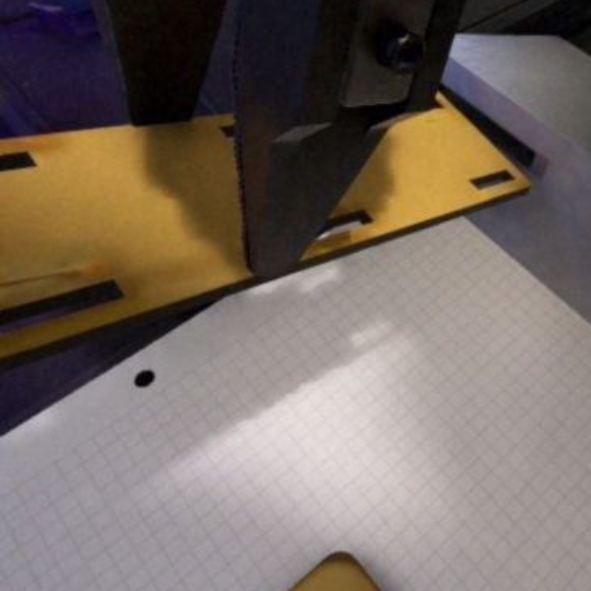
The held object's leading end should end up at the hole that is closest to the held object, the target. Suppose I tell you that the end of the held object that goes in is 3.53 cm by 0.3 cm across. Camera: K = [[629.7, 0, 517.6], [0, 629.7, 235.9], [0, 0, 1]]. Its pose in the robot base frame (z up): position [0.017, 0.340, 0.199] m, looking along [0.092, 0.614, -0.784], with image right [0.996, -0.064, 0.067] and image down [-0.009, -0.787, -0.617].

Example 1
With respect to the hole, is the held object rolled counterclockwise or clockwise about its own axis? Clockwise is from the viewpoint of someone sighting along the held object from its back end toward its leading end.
Clockwise
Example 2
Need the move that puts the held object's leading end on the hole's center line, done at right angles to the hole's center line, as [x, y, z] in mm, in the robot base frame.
[-2.5, 4.3, 2.0]
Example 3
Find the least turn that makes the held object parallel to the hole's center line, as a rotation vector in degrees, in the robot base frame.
[-1, 0, -1]
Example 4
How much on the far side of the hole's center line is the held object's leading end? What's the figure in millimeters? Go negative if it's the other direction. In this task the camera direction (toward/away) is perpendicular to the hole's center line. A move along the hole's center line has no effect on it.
-3
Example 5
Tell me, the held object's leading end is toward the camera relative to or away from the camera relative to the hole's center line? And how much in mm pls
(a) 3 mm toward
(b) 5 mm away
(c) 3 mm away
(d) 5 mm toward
a
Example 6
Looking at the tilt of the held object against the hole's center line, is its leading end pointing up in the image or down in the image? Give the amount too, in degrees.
Up, 2°
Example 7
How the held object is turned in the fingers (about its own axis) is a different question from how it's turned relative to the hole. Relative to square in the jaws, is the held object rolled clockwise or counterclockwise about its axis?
Clockwise
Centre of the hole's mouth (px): (479, 121)
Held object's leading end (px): (481, 140)
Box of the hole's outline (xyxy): [428, 76, 536, 169]
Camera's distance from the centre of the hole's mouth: 15.7 cm
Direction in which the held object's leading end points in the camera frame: [0.61, -0.26, 0.75]
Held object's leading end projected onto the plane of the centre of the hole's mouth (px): (489, 139)
